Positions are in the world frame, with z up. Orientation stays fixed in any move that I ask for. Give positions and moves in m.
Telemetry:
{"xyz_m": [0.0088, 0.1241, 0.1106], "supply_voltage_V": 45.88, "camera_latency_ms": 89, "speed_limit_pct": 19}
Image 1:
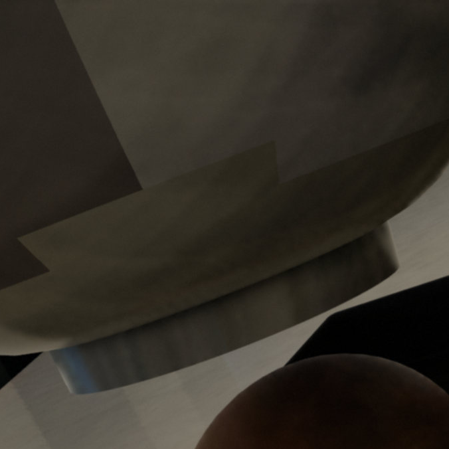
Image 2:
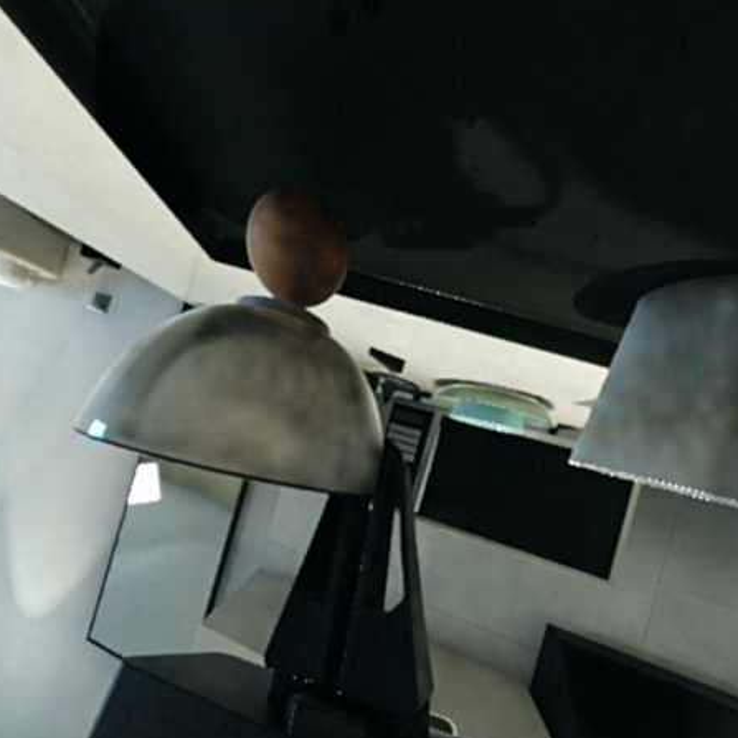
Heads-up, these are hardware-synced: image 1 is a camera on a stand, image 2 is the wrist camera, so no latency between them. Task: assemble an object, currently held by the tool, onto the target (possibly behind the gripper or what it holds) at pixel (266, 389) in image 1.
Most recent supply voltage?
45.88 V

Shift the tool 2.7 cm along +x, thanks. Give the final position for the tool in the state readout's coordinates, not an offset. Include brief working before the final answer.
Now at [0.0088, 0.1241, 0.1106]
Move by [0.0270, 0.0000, 0.0000]
x: 0.0088 + 0.0270 = 0.0358
y: 0.1241 + 0.0000 = 0.1241
z: 0.1106 + 0.0000 = 0.1106
=> [0.0358, 0.1241, 0.1106]
